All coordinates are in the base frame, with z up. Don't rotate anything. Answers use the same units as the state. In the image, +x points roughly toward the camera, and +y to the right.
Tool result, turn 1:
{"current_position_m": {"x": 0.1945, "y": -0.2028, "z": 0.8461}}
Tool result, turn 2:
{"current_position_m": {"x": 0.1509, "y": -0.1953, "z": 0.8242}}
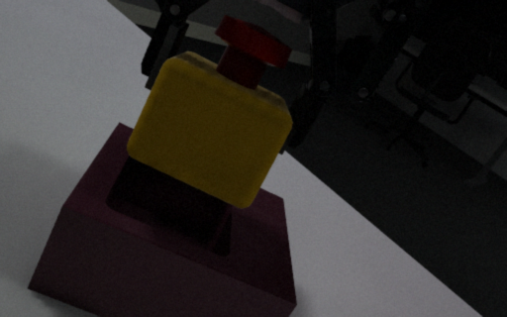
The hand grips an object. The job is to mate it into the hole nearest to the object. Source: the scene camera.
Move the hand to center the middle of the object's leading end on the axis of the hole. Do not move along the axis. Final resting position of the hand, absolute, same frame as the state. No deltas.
{"x": 0.1465, "y": -0.1944, "z": 0.8242}
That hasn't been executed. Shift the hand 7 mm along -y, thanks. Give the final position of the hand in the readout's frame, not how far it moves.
{"x": 0.1509, "y": -0.2023, "z": 0.8242}
